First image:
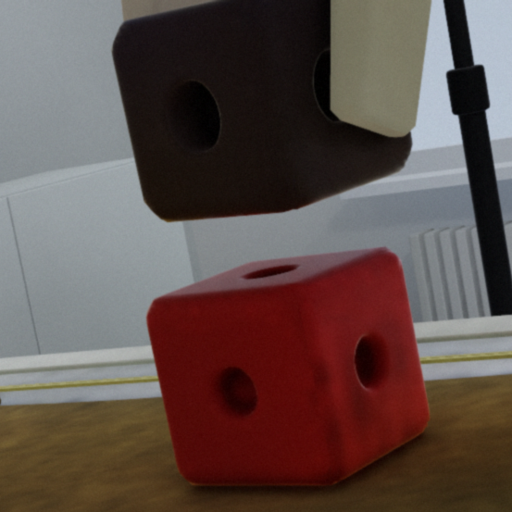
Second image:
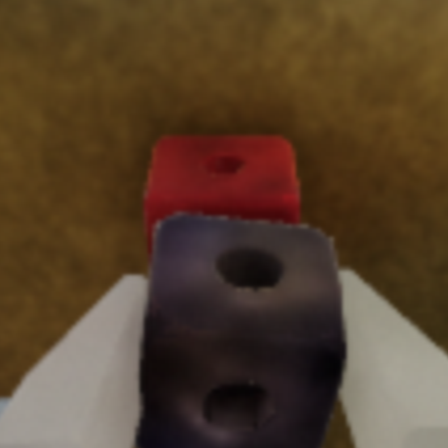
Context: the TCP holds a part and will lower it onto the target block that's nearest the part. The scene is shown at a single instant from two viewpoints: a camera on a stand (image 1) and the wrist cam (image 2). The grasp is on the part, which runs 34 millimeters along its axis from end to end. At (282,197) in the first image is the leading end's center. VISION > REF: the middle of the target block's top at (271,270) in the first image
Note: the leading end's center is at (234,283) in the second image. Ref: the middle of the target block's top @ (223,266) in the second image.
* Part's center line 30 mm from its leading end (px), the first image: (246,19)
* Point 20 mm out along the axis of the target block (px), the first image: (249,153)
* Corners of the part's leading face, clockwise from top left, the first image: (145,226), (274,182), (421,167), (291,214)
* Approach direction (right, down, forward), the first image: [0.20, 0.97, 0.17]
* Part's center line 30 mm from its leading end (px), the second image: (237,390)
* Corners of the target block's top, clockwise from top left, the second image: (145,204), (298,202), (293,322), (155,325)
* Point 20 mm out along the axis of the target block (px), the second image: (224,323)
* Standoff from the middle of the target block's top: 11.7 mm
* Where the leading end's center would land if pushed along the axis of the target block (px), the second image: (234,252)
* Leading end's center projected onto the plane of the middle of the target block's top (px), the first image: (294,264)
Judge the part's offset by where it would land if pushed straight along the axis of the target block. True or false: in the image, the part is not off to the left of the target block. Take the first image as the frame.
True
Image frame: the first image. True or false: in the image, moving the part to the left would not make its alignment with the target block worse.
True
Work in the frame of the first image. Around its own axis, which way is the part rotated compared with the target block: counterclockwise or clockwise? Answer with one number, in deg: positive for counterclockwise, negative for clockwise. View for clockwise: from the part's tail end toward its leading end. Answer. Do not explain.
-8
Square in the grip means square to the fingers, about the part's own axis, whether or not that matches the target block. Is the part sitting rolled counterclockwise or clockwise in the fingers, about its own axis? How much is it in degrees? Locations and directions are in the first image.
Clockwise, 9 deg
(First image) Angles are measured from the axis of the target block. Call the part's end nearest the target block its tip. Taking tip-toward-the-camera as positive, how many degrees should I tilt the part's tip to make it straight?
2 degrees
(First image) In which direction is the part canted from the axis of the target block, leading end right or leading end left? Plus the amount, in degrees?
Right, 1 deg
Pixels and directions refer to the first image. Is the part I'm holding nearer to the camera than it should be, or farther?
It's farther than it should be.
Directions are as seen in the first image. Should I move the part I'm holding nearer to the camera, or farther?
I should move it nearer.
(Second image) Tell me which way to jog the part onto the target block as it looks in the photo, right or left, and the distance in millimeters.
Left, 2.3 millimeters
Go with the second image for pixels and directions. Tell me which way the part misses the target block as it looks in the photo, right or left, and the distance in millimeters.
Right, 2.3 millimeters
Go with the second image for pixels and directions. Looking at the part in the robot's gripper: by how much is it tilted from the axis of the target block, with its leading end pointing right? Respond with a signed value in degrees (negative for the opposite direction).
0
